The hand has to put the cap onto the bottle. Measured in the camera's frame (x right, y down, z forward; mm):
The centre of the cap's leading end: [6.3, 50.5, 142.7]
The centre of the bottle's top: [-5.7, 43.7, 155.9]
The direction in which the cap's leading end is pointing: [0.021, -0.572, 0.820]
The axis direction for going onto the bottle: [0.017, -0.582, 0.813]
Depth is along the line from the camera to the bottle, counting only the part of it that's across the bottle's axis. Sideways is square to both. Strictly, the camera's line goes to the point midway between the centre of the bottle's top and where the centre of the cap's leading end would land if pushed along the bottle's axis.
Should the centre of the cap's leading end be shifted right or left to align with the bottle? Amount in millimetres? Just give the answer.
12.3 mm left
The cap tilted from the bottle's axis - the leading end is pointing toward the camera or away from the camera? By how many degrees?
1° away
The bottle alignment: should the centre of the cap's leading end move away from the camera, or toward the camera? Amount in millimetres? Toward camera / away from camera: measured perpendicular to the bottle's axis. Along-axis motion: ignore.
2.3 mm away
